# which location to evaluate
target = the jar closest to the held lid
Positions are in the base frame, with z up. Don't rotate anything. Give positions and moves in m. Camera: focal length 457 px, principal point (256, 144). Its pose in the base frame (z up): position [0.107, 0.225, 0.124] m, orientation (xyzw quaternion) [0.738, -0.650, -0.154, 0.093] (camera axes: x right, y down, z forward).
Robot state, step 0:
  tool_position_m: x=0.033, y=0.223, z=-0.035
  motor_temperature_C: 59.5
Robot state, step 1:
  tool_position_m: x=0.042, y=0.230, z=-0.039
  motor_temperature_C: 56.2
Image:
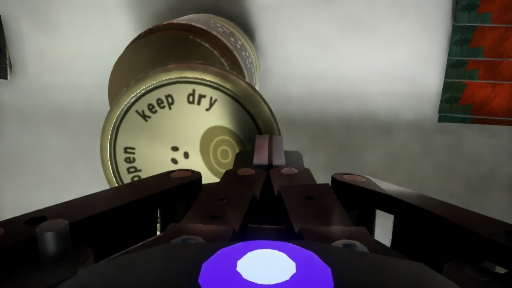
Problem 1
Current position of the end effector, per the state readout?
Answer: x=0.042, y=0.230, z=-0.039
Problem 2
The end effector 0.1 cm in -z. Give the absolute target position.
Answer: x=0.042, y=0.230, z=-0.040
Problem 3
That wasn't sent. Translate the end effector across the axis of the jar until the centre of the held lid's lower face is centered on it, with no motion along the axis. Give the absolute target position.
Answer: x=0.048, y=0.253, z=-0.039
